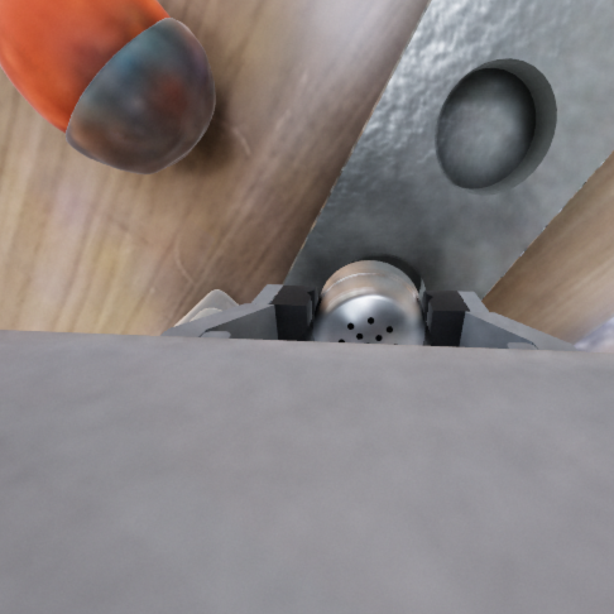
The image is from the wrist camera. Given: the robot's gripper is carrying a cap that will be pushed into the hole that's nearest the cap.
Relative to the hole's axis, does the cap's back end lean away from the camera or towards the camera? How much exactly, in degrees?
towards, 4°
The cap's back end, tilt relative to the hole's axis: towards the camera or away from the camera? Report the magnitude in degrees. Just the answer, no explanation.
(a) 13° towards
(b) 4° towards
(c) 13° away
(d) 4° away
b
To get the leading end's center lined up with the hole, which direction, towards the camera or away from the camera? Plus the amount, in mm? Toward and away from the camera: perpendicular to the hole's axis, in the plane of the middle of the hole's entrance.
away, 2.5 mm
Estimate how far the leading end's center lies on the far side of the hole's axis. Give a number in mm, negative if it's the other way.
-2.5
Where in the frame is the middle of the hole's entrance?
[379, 297]
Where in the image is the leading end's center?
[369, 309]
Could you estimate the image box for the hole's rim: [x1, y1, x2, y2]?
[333, 253, 425, 336]
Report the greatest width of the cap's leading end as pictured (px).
101 px
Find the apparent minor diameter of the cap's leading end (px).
92 px
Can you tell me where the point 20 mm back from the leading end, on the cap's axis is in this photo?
[368, 341]
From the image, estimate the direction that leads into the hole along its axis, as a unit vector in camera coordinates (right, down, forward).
[0.03, -0.49, 0.87]
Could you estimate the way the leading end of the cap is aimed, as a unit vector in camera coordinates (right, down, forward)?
[0.02, -0.43, 0.90]
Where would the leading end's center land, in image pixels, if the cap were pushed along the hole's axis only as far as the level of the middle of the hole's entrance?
[370, 291]
